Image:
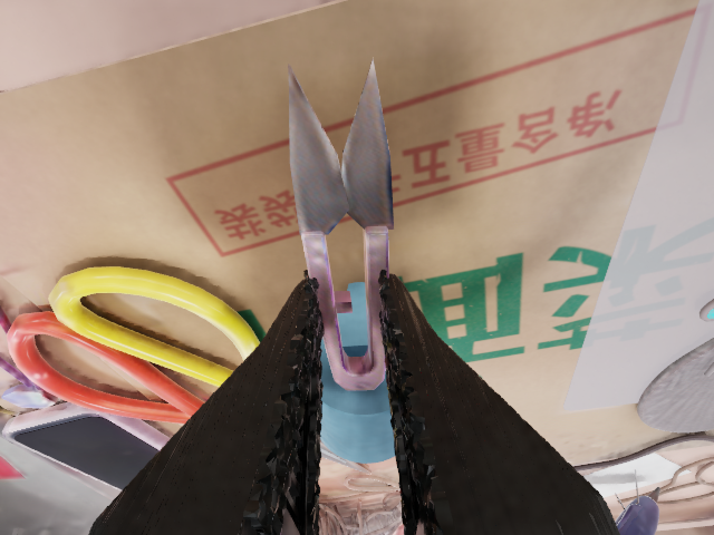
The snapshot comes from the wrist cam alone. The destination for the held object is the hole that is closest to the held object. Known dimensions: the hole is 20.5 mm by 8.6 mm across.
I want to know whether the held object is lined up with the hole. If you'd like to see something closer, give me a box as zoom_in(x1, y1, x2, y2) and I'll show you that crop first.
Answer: zoom_in(220, 220, 470, 470)
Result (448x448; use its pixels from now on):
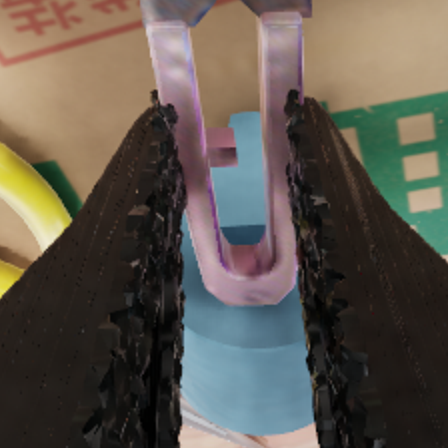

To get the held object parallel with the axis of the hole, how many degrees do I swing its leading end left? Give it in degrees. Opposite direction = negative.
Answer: 1

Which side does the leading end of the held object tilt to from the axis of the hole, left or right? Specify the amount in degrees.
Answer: 1 degree right

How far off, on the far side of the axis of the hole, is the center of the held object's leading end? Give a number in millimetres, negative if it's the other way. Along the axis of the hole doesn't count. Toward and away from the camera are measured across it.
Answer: -11.4

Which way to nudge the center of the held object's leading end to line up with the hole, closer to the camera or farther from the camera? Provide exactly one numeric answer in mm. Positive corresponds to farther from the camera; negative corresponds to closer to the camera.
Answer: 11.4

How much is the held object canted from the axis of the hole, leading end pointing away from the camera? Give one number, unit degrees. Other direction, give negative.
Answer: -1

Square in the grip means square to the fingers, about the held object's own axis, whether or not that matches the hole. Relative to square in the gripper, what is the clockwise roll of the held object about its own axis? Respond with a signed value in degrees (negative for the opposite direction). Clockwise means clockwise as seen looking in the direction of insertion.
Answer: 2

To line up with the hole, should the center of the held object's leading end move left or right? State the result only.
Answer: right

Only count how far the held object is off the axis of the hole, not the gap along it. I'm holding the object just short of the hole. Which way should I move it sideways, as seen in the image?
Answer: Right.

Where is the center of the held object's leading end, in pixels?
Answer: (249, 289)

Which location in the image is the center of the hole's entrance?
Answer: (258, 241)

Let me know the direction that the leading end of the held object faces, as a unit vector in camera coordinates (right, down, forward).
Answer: [0.06, 0.73, 0.68]

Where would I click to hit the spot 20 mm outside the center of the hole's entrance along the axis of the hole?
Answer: (255, 181)

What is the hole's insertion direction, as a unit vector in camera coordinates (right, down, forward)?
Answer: [0.04, 0.72, 0.70]

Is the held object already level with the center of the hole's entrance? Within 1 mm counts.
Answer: yes

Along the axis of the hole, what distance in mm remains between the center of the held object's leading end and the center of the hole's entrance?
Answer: 0.4 mm

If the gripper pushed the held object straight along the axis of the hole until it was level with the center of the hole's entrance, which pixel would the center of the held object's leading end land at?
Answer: (249, 290)

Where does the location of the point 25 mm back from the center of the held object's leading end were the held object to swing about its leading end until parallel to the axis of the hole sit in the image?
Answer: (244, 214)

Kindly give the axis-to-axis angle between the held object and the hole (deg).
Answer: 1
